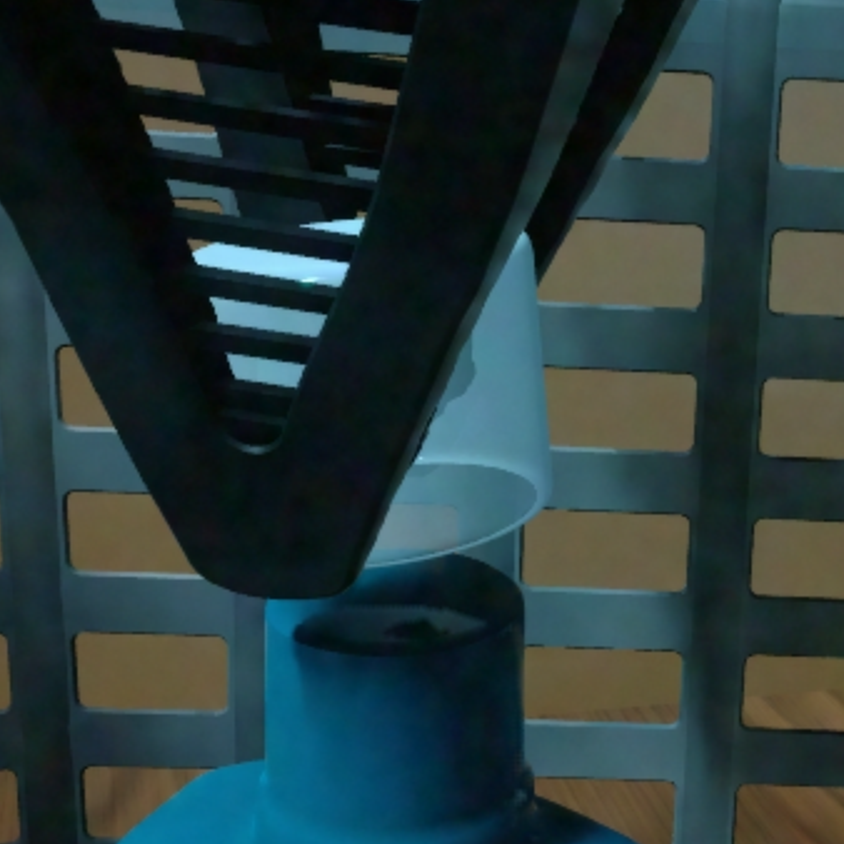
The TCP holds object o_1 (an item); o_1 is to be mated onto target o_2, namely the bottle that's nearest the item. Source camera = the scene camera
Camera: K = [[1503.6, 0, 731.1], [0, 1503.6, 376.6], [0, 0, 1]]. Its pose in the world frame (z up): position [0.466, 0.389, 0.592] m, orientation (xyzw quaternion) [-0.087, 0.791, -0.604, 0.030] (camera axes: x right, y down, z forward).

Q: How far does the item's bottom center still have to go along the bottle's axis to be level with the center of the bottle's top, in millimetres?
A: 9.5 mm

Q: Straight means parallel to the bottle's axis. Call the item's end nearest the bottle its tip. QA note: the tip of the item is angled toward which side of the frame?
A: Right

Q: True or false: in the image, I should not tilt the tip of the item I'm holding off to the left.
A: False

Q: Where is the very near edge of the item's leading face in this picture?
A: [386, 569]

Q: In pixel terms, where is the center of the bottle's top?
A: [396, 591]

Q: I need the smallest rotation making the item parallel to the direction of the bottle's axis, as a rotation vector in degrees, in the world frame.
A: [0, -7, 0]

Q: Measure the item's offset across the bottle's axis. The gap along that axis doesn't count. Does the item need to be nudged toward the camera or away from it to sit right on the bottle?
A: Away from it

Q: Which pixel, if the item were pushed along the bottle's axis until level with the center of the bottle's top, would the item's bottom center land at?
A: [387, 598]

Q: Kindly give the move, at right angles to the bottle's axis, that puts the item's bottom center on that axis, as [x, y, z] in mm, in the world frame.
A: [-0.2, -1.9, 0.0]

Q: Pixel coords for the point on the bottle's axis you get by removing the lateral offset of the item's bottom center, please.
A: [396, 503]

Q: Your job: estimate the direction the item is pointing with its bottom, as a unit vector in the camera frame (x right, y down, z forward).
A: [0.06, 0.97, 0.25]

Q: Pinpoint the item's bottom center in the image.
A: [387, 510]

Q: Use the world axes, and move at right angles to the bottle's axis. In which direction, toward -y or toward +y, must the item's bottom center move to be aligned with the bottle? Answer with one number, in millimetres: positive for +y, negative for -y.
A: -1.9

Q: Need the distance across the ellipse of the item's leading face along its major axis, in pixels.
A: 343

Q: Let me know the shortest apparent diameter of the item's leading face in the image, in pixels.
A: 106

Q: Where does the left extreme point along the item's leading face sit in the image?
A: [213, 532]

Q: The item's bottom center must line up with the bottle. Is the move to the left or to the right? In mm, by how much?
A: 0.9 mm right

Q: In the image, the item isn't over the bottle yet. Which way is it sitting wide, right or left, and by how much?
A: Left, 0.9 mm

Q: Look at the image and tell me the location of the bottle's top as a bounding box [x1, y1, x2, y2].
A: [264, 543, 523, 647]

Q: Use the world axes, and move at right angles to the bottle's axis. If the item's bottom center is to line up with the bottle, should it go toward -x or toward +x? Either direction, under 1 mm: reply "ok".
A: ok

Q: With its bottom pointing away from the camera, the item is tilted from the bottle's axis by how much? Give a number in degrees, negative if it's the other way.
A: -2

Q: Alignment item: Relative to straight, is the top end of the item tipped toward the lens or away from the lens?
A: The top end is tipped 2° away from the lens.

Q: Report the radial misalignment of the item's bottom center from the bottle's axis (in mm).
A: 1.9
